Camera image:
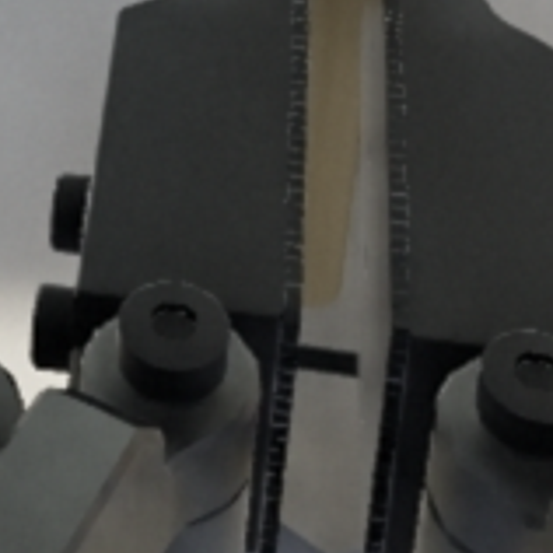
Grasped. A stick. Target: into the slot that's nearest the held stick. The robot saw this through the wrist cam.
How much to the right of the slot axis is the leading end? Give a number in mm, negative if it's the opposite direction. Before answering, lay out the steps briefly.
Leading end at [292, 297], slot at [337, 362]
Gap along the axis ≈ 7.7 mm
Pushed straight in, it lands at [286, 348]
Its miss has a component of 53.1 px to the left
Scale that way ≈ 10.7 px/mm
Offset = 53.1 / 10.7 = 5.0 mm
So: -5.0
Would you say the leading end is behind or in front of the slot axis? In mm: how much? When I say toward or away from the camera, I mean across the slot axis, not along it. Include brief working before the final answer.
Leading end at [292, 297], slot at [337, 362]
Gap along the axis ≈ 7.7 mm
Pushed straight in, it lands at [286, 348]
Its miss has a component of 2.7 px away from the viewer
Scale that way ≈ 9.1 px/mm
Offset = 2.7 / 9.1 = 0.3 mm
So: behind, 0.3 mm
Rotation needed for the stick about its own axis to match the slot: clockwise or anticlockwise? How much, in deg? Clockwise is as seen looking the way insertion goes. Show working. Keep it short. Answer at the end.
Across its leading end, its midline runs from [249, 292] to [335, 302]
Matched to the slot, that would run from [249, 291] to [335, 303]
So it's rolled about 2° anticlockwise
So: clockwise, 2 deg
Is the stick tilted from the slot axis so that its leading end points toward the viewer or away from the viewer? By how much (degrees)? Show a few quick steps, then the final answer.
If it were straight, the stick would be seen about 37° from end-on
It's seen about 42° from end-on
Its rear end leans 42 - 37 = 5° away from the viewer, so its leading end points toward the viewer
So: toward, 5 deg
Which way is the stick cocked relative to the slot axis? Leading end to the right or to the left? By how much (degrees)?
right, 1 deg
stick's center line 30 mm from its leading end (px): [318, 56]
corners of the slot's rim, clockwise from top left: [289, 344], [387, 358], [386, 380], [287, 366]
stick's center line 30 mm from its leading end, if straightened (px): [319, 78]
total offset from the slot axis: 5.0 mm
